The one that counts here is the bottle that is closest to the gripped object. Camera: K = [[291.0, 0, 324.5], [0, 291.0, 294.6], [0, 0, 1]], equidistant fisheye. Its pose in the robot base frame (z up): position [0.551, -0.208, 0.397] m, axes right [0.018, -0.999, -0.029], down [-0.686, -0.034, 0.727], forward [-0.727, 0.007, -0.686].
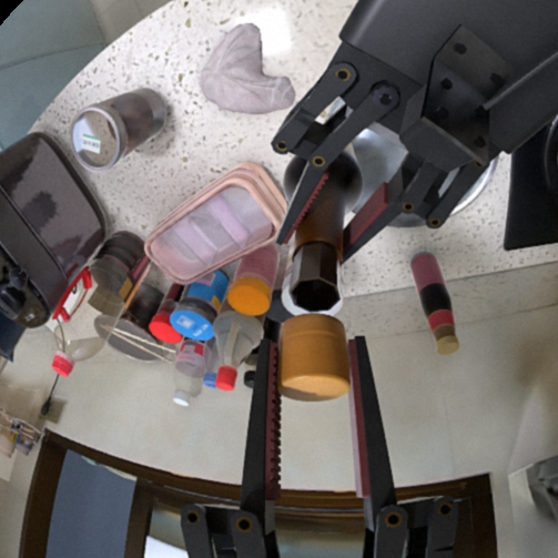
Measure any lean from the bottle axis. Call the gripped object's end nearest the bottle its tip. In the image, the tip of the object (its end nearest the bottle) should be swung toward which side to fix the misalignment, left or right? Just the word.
right

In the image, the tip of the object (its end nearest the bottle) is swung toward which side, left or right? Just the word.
left

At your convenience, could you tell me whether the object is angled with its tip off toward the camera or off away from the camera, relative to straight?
Toward

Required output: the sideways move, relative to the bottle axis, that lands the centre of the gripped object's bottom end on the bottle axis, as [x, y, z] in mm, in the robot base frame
[4.9, 0.0, 0.0]

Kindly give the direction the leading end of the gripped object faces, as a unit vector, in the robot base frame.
[0.07, 0.08, -0.99]

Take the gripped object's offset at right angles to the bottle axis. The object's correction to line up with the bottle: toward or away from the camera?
Toward

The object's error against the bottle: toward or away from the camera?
Away

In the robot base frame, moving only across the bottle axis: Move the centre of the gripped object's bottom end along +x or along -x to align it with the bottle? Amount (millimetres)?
+x, 5 mm
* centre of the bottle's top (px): (314, 295)
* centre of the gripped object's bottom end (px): (312, 331)
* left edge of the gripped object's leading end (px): (280, 331)
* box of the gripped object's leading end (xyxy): [280, 312, 345, 347]
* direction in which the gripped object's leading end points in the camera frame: [-0.05, -0.77, 0.63]
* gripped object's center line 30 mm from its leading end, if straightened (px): (309, 384)
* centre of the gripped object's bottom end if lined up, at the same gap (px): (312, 325)
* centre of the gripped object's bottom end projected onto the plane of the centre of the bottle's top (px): (314, 302)
